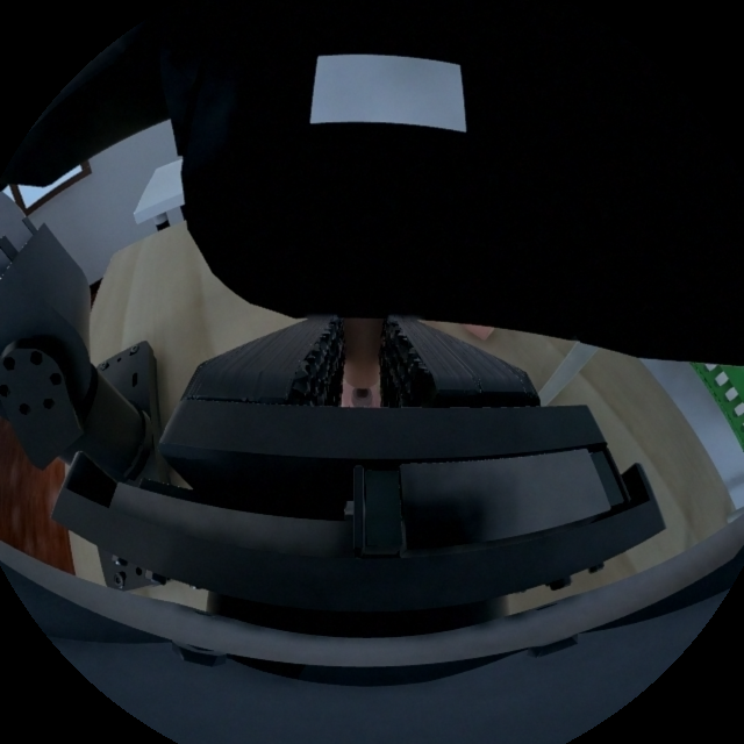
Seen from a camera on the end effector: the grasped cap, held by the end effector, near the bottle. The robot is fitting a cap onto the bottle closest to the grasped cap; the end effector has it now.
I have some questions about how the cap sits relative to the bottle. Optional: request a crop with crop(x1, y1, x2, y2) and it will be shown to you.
crop(300, 320, 440, 460)
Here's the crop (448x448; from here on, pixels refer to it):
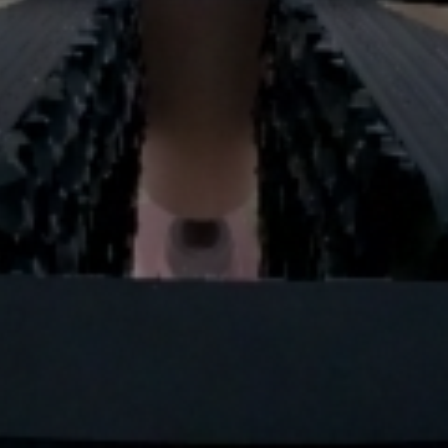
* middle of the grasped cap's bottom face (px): (199, 169)
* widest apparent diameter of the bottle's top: 63 px
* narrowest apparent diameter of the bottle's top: 52 px
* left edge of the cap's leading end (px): (138, 167)
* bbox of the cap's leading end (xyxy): [139, 122, 260, 219]
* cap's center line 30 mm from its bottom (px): (202, 20)
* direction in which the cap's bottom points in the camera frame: [-0.04, 0.58, 0.81]
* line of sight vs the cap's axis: 36 degrees
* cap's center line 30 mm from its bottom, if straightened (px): (205, 17)
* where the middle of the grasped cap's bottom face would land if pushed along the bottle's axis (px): (197, 245)
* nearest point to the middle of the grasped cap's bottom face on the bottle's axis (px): (202, 156)
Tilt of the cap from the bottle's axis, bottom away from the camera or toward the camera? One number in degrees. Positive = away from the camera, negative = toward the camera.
1
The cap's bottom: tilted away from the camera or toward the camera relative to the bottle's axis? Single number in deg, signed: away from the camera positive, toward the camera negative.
1
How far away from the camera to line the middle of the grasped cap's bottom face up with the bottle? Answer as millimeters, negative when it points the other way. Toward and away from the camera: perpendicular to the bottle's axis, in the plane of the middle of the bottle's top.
2.4
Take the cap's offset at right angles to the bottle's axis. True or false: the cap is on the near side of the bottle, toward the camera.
True
